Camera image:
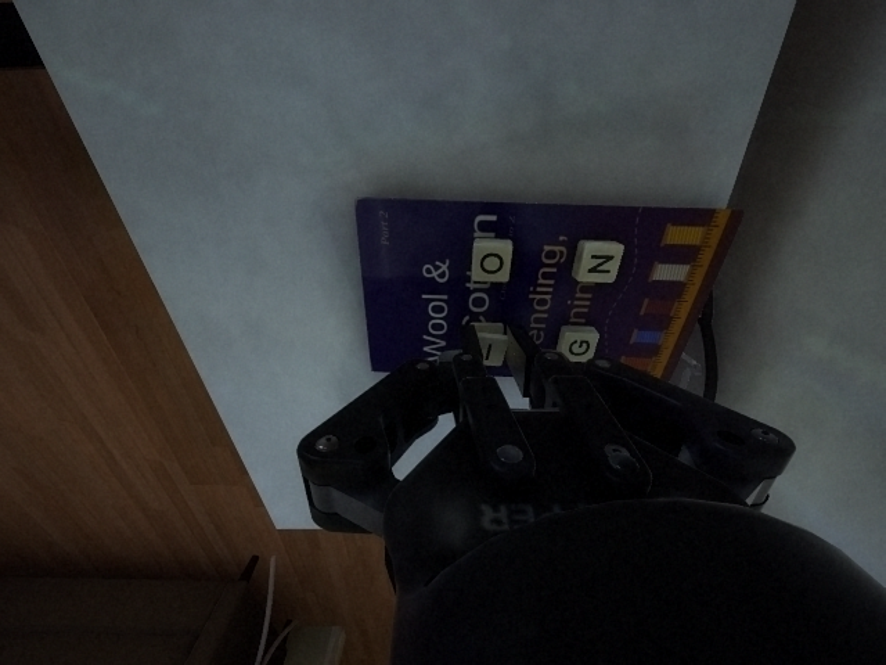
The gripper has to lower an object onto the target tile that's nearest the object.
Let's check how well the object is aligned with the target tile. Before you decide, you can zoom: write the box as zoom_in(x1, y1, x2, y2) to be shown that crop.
zoom_in(410, 270, 550, 410)
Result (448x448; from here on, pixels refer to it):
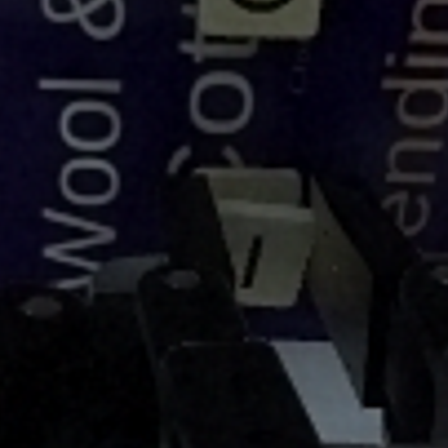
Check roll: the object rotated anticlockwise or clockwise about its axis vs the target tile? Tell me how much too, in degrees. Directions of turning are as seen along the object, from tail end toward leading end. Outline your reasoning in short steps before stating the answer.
Across its leading end, its midline runs from (194, 242) to (302, 252)
Matched to the target tile, that would run from (193, 248) to (303, 247)
So it's rolled about 7° clockwise
Answer: 7 degrees clockwise
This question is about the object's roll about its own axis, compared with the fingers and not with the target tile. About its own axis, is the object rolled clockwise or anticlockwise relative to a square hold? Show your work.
Across its leading end, its midline runs from (194, 242) to (302, 252)
Square in the fingers, that would run from (193, 247) to (303, 247)
So it's rolled about 7° clockwise
Answer: Clockwise
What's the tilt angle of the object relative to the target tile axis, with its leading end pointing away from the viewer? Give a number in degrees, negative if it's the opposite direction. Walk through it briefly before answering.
Leading end at (248, 247)
10 mm back along its center line: (256, 283)
If it were straight, that would be at (254, 278)
The difference has a component of 5.6 px away from the viewer
At about 5.1 px/mm, that's 5.6 / 5.1 = 1.1 mm
Its tail end leans asin(1.1 / 10) = 6° that way, so its leading end points toward the viewer
Answer: -6
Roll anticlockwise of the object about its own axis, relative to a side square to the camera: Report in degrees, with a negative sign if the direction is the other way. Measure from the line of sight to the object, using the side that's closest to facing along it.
-22
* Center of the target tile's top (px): (244, 225)
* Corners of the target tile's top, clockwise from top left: (193, 176), (303, 178), (293, 271), (189, 270)
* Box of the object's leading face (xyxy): [184, 196, 315, 295]
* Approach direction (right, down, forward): [0.02, -0.47, 0.88]
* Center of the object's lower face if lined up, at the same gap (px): (249, 248)
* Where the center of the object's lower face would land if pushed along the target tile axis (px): (243, 224)
